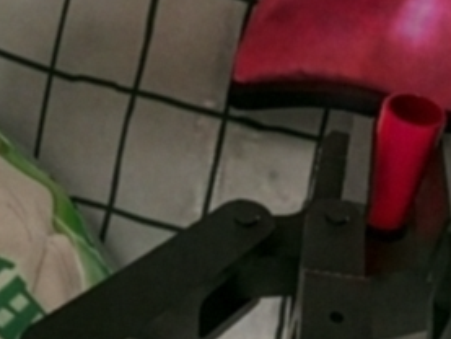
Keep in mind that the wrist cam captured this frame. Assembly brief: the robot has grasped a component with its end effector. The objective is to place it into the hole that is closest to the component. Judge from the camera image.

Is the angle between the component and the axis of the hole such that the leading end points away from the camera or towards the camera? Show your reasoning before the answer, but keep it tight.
If it were straight, the component would be seen about 56° from end-on
It's seen about 49° from end-on
Its tail end leans 56 - 49 = 7° towards the camera, so its leading end points away from the camera
Answer: away
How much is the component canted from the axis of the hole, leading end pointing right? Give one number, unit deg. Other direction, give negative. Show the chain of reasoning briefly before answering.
Leading end at (382, 214)
30 mm back along its center line: (409, 131)
If it were straight, that would be at (412, 124)
The difference has a component of 1.0 px left
At about 3.82 px/mm, that's 1.0 / 3.82 = 0.3 mm
Its tail end leans asin(0.3 / 30) = 1° that way, so its leading end points right
Answer: +1
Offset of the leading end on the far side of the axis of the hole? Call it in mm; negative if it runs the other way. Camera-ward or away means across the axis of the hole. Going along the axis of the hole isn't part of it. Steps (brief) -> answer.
Leading end at (382, 214), hole at (380, 223)
Gap along the axis ≈ 3.1 mm
Pushed straight in, it lands at (379, 223)
Its miss has a component of 0.5 px away from the camera
Scale that way ≈ 1.95 px/mm
Offset = 0.5 / 1.95 = 0.3 mm
Answer: +0.3
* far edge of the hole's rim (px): (385, 209)
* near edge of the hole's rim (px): (374, 239)
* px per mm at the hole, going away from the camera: 1.9
